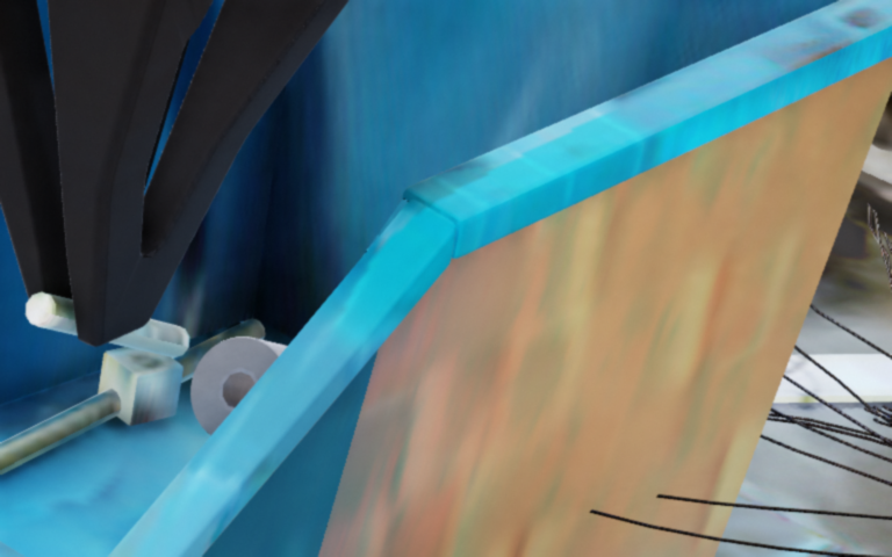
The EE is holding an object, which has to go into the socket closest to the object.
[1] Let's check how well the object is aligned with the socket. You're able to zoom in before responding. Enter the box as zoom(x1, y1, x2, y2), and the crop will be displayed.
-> zoom(110, 220, 410, 520)
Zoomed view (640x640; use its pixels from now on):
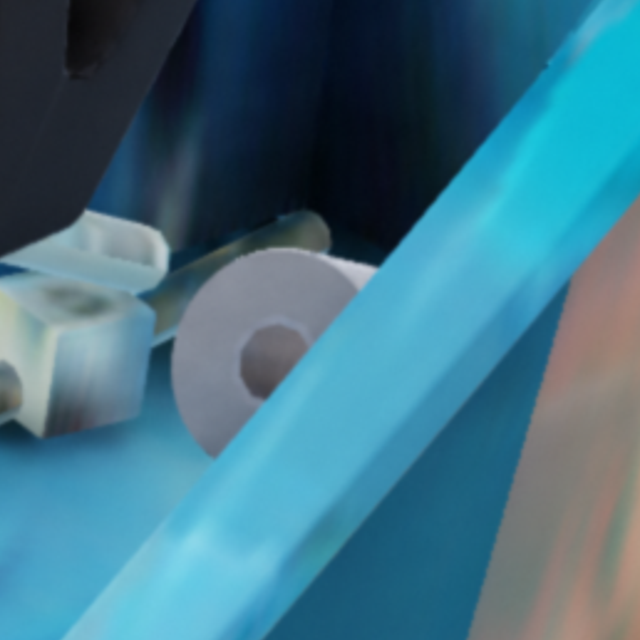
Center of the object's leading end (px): (141, 259)
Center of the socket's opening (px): (275, 364)
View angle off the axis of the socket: 25°
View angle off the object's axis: 26°
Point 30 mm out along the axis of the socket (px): (112, 331)
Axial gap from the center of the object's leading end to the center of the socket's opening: 33.7 mm
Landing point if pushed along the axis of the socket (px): (323, 299)
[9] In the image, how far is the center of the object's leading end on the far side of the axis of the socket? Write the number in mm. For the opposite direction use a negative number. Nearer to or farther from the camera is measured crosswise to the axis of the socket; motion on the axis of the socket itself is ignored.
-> -2.9
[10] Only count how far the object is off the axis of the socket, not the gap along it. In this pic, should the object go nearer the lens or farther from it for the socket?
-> Farther
